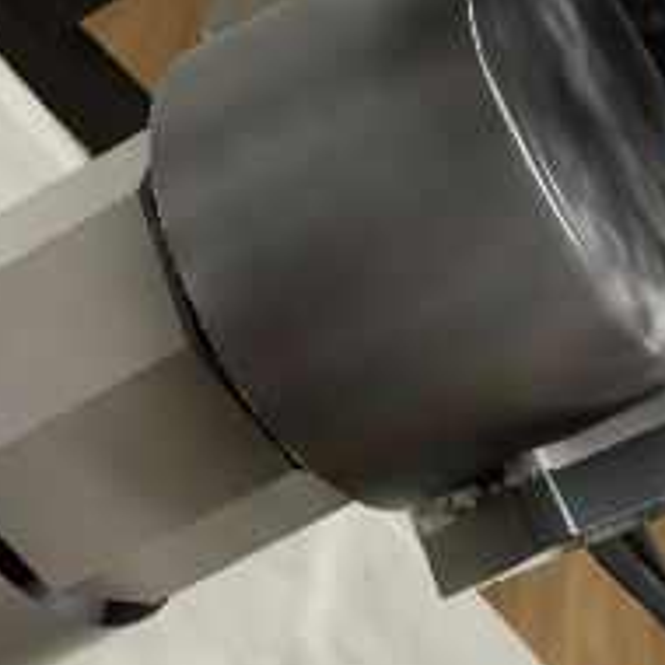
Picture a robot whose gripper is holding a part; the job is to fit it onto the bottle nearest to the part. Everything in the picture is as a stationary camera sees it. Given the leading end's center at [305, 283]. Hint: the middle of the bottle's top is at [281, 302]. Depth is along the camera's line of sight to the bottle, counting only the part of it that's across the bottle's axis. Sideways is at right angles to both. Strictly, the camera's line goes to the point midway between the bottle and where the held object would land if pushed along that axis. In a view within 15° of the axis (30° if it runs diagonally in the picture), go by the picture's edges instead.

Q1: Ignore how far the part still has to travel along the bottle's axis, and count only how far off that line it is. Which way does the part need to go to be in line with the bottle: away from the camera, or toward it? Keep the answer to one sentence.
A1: It needs to go away from the camera.
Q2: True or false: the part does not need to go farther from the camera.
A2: False
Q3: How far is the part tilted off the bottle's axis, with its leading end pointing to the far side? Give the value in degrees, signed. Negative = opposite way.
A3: -1
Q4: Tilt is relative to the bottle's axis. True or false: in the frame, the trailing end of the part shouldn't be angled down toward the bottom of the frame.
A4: True
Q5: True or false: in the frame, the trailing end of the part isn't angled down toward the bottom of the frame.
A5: False
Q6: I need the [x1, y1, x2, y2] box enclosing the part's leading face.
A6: [142, 51, 445, 516]
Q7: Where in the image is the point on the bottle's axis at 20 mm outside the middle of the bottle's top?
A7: [521, 172]
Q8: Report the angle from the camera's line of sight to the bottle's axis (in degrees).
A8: 63
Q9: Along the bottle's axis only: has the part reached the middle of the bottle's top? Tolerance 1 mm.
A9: No
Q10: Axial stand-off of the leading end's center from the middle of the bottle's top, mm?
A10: 4.0 mm
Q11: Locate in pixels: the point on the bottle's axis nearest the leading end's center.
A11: [328, 276]
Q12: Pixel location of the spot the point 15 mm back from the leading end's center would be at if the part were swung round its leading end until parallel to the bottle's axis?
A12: [489, 184]
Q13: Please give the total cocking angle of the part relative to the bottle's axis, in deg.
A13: 3
